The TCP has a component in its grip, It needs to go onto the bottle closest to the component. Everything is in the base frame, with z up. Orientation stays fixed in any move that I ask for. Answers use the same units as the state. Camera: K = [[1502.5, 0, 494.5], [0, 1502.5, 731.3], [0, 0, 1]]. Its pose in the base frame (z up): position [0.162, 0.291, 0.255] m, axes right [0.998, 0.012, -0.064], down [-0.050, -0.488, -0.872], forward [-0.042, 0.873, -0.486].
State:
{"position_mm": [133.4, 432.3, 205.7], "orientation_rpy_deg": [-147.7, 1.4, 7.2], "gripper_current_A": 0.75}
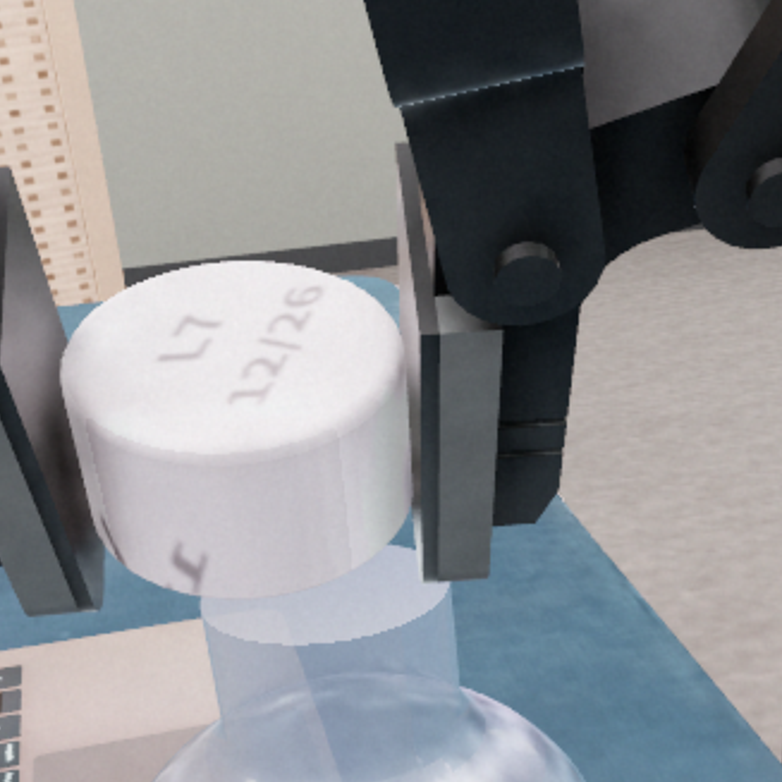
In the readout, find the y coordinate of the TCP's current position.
432.3 mm
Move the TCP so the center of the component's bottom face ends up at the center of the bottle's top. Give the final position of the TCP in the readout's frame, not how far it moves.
[139.4, 431.8, 194.8]
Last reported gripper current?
0.75 A
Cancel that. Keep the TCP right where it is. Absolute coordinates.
[133.4, 432.3, 205.7]
